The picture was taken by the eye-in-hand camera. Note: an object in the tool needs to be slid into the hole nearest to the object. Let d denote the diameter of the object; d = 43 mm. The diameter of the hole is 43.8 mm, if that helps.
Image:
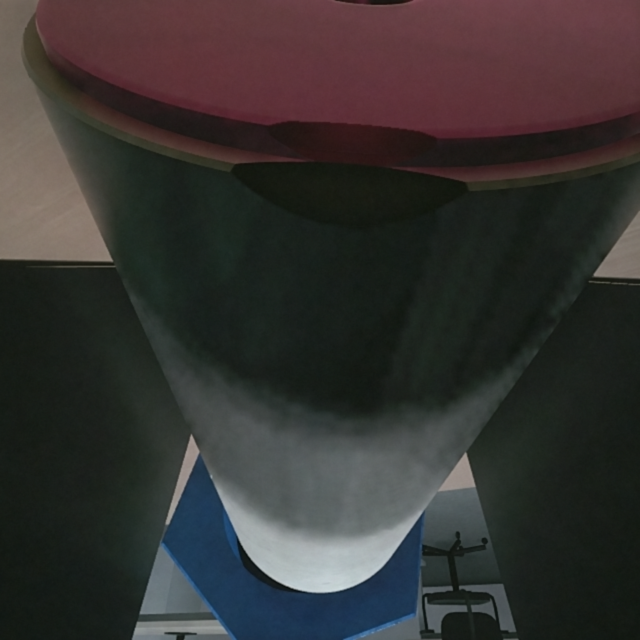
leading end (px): [319, 491]
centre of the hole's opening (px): [303, 500]
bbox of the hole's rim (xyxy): [223, 426, 381, 592]
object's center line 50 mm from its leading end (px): [329, 384]
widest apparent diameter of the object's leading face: 181 px
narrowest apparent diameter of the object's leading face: 174 px
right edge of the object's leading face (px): [406, 493]
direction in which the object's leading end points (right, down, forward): [-0.03, 0.64, 0.77]
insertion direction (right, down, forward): [-0.03, 0.62, 0.79]
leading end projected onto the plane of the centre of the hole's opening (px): [318, 508]
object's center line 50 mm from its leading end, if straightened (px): [327, 392]

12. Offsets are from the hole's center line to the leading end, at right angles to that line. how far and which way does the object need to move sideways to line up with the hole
4 mm left

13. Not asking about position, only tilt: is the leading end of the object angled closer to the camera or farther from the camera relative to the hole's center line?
closer

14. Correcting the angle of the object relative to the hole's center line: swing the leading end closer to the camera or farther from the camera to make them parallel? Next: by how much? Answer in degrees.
farther, 2°

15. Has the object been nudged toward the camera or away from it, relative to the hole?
Toward it

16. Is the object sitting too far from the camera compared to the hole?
No
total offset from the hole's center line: 5 mm
